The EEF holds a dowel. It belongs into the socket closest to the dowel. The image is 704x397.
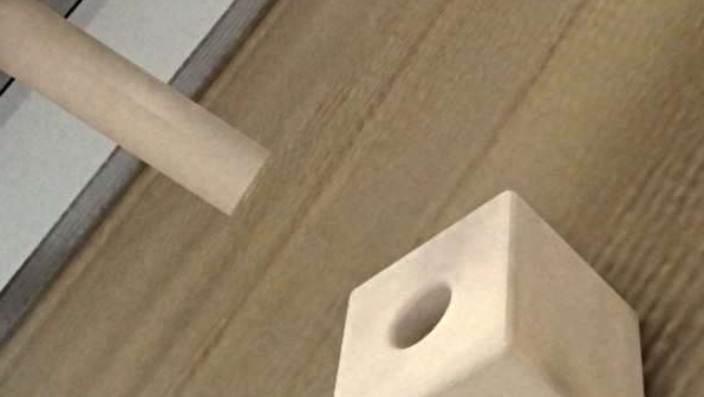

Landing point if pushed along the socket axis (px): [406, 321]
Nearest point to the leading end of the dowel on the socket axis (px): [265, 176]
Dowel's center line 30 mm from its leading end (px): [32, 43]
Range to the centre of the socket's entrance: 17.4 cm
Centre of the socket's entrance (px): [417, 312]
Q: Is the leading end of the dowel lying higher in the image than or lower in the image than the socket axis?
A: Lower
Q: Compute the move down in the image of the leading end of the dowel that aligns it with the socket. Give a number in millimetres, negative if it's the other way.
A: -1.8
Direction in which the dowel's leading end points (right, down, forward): [0.83, 0.55, 0.09]
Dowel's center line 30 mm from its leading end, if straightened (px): [56, 10]
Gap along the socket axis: 26.8 mm
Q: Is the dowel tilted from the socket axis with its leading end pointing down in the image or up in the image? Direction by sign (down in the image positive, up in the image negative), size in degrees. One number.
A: -9
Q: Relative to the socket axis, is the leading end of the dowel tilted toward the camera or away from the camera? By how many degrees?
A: Toward, 21°
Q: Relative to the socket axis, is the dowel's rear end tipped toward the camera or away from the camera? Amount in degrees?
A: Away, 21°
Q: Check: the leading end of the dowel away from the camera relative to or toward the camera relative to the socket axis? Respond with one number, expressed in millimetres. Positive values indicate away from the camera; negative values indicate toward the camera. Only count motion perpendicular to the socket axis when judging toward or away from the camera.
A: 0.8
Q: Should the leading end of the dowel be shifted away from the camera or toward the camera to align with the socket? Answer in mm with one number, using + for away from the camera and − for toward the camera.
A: -0.8
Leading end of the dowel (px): [253, 186]
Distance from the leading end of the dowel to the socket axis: 2.0 mm
